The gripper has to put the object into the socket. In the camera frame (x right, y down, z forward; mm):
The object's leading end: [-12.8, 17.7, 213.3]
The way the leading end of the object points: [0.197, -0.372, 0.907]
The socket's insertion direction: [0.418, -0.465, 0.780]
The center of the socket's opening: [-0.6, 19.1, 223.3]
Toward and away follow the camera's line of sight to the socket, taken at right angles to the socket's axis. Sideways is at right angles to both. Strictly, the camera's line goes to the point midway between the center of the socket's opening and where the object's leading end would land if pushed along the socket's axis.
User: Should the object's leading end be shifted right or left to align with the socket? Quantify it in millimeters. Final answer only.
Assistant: right, 10 mm
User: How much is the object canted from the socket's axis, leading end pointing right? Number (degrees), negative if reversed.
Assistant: -7
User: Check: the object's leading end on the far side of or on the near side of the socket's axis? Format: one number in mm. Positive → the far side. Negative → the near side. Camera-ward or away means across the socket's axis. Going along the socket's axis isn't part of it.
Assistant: -1
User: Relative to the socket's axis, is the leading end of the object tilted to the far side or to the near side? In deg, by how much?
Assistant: far side, 14°
